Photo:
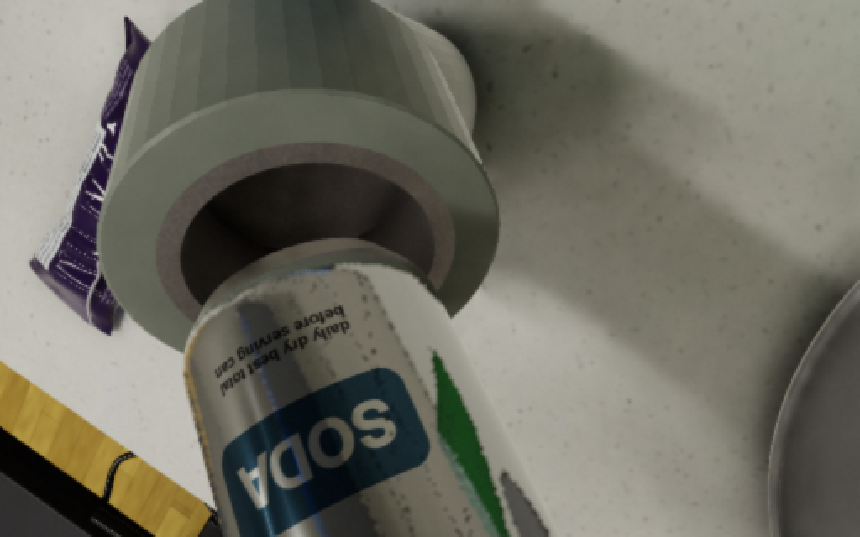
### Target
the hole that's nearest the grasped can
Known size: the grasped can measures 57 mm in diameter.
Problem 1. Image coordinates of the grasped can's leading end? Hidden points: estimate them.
[301, 298]
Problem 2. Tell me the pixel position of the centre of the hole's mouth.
[314, 264]
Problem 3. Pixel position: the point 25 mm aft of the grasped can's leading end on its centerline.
[338, 395]
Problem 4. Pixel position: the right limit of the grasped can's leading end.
[395, 269]
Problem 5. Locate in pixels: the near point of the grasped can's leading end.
[300, 240]
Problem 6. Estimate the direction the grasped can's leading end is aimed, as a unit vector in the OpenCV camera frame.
[-0.41, -0.80, 0.44]
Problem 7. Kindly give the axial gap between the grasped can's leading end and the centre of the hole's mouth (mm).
10.0
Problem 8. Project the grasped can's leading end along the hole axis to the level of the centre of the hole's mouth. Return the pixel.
[299, 268]
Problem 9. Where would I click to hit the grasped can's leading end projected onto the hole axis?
[317, 295]
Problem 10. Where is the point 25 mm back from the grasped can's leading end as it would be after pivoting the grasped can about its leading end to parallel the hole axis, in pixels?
[309, 391]
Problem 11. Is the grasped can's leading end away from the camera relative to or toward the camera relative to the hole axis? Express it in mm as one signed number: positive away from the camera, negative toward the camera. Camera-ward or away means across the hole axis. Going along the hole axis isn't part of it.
0.7
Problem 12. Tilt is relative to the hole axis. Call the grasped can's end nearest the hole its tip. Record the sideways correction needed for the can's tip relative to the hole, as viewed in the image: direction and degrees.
Right, 14°
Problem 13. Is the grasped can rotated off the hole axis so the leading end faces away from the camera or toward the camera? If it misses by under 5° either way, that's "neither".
toward
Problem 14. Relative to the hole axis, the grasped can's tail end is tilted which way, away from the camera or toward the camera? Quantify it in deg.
12° away
